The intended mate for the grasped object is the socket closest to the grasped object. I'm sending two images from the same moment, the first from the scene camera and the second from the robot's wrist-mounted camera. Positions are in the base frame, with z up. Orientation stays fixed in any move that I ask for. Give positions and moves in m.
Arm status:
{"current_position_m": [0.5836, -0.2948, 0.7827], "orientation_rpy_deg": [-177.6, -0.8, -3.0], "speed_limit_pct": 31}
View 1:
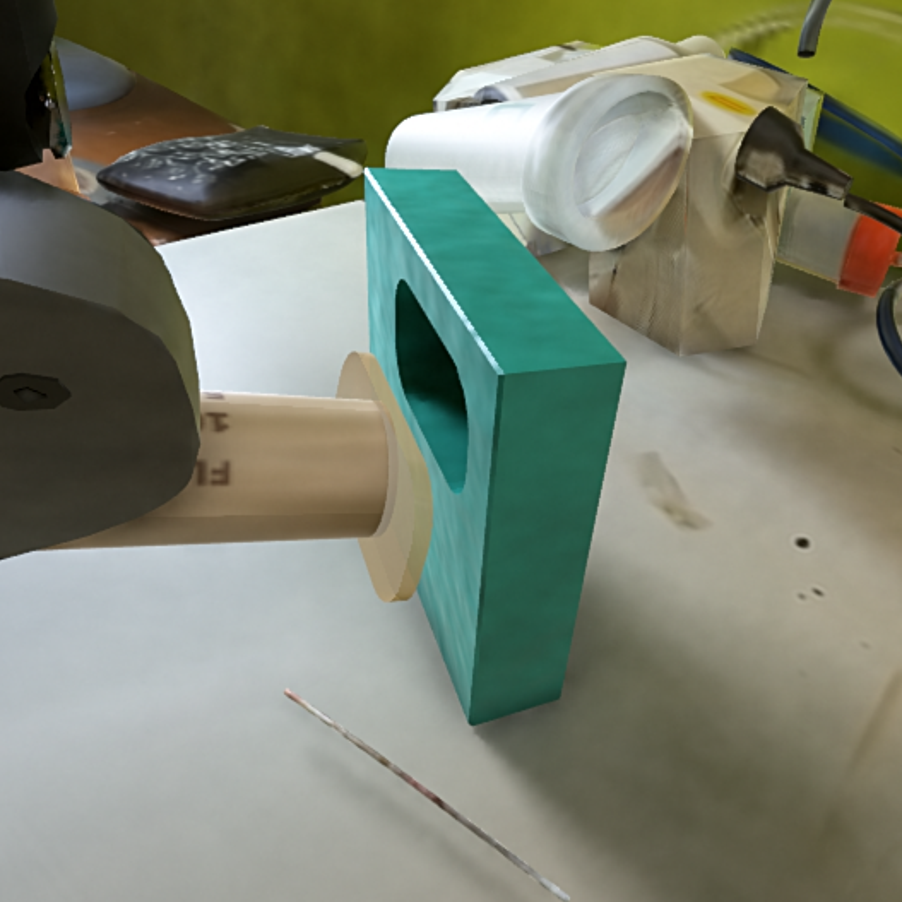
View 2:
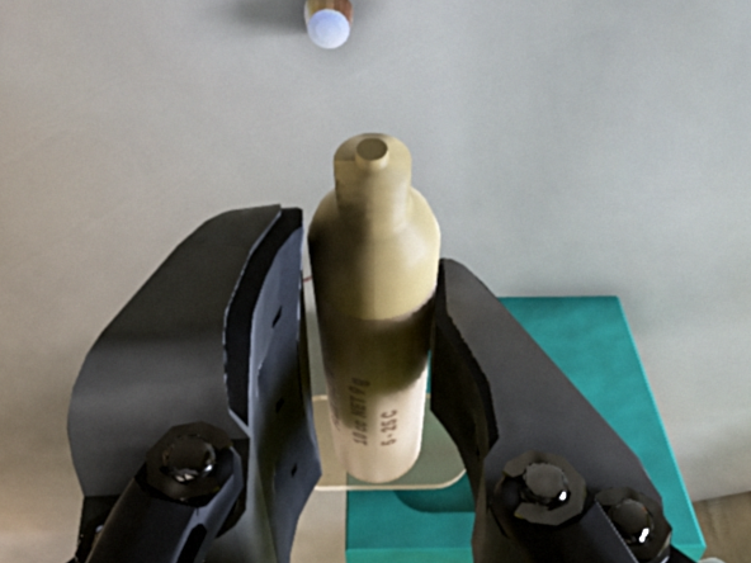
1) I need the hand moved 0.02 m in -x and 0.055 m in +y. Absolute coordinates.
[0.5636, -0.2398, 0.7827]
